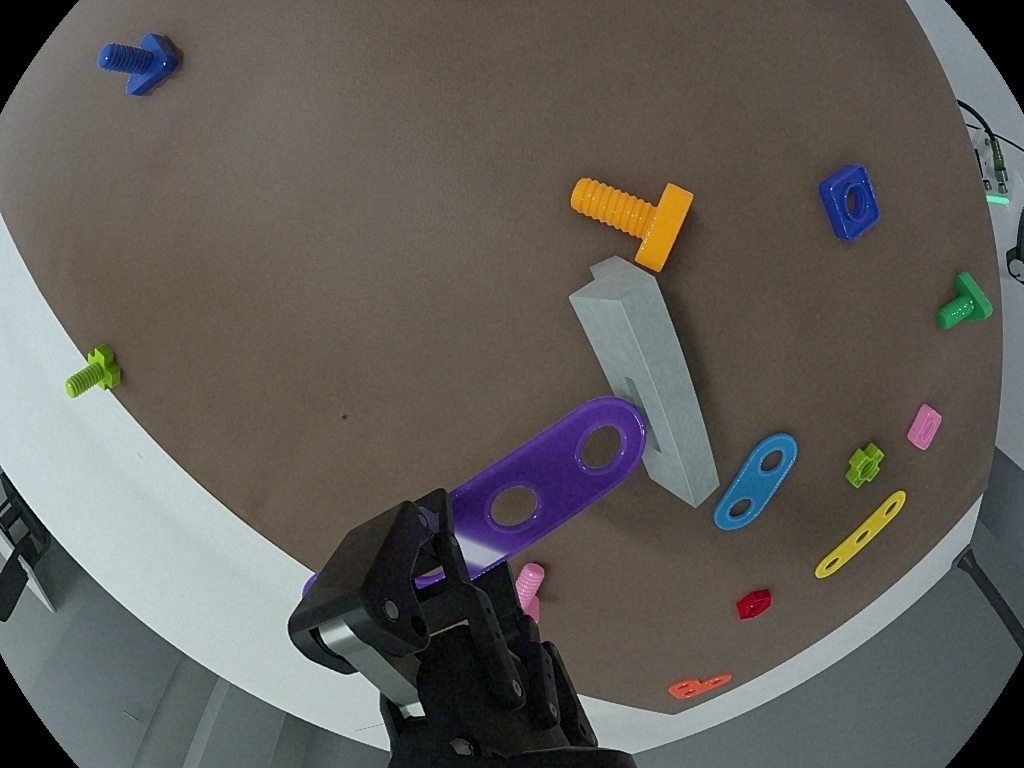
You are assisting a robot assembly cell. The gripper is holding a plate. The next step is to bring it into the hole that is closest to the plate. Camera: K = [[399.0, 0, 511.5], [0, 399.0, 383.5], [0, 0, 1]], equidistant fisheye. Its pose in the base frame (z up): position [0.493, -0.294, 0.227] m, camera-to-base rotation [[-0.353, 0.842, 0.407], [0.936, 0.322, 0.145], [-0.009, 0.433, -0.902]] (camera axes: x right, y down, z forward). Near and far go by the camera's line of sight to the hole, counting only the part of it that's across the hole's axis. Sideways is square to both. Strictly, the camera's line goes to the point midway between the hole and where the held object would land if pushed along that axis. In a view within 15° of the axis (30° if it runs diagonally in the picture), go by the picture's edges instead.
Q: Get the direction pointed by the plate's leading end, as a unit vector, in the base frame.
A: [-0.71, 0.62, -0.33]
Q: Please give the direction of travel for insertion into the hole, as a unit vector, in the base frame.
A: [-0.69, 0.60, -0.41]
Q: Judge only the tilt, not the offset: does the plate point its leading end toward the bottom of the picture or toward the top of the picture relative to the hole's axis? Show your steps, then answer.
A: Leading end at (642, 417)
50 mm back along its center line: (562, 474)
If it were straight, that would be at (565, 478)
The difference has a component of 5.7 px toward the top of the picture
At about 2.05 px/mm, that's 5.7 / 2.05 = 2.8 mm
Its back end leans asin(2.8 / 50) = 3° that way, so its leading end points toward the bottom of the picture
Answer: Down
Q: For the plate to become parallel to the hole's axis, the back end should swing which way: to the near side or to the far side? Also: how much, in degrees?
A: Near side, 4°
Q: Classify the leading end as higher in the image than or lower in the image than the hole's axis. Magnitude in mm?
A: Higher, 0.2 mm
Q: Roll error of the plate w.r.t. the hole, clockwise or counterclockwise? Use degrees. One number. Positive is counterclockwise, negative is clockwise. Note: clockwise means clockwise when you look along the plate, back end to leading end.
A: 1
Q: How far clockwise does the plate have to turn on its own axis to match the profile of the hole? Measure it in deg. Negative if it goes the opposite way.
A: 1
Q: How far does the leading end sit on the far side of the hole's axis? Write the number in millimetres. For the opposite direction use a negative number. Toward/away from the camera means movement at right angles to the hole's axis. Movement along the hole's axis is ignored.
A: 0.4
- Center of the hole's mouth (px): (644, 416)
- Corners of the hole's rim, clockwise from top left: (623, 375), (632, 378), (662, 454), (653, 448)
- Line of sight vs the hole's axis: 68°
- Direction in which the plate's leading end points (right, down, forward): [0.84, -0.54, 0.10]
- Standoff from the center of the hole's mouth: 1.0 mm
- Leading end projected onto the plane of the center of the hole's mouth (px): (643, 416)
